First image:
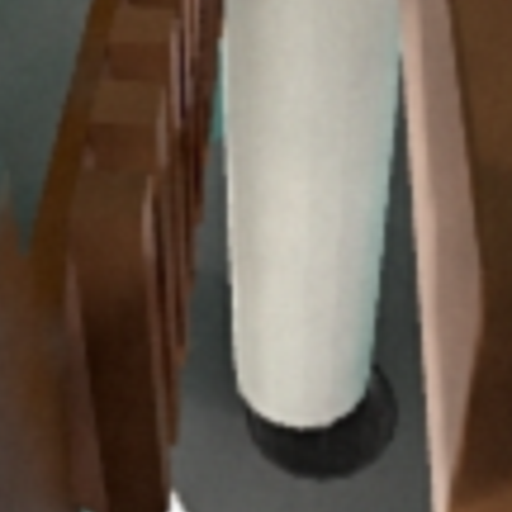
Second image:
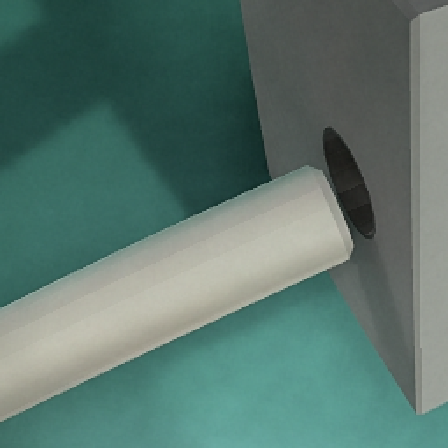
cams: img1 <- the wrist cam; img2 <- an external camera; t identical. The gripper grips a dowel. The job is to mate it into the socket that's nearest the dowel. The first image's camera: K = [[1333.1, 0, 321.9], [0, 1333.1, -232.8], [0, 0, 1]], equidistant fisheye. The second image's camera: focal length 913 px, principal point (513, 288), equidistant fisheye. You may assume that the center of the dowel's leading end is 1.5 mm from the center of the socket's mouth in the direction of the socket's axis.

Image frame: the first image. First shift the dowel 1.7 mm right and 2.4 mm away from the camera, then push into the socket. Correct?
No. That move goes the wrong way. Tilt the dowel's rear end 9° toward the camera, pivoting on its leading end. Shift the dowel 1.7 mm right and 2.4 mm toward the camera. Then push it straight in.
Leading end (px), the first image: (302, 376)
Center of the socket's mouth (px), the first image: (321, 411)
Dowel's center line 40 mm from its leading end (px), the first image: (312, 30)
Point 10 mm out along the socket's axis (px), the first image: (325, 367)
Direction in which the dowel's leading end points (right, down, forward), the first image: [-0.03, 0.83, 0.55]
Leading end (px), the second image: (336, 208)
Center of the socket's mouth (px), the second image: (348, 183)
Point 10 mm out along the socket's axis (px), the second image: (257, 221)
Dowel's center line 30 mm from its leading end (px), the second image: (75, 328)
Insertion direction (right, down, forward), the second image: [0.84, -0.40, 0.36]
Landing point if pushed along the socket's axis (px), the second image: (349, 202)
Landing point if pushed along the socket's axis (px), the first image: (302, 383)

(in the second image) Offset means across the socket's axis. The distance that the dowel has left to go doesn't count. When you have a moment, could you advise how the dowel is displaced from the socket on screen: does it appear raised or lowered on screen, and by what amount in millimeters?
Lowered, 1.9 mm

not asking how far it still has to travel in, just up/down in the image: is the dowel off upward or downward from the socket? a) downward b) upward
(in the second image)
a

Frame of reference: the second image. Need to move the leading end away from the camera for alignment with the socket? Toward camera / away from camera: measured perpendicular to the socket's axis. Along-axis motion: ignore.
No
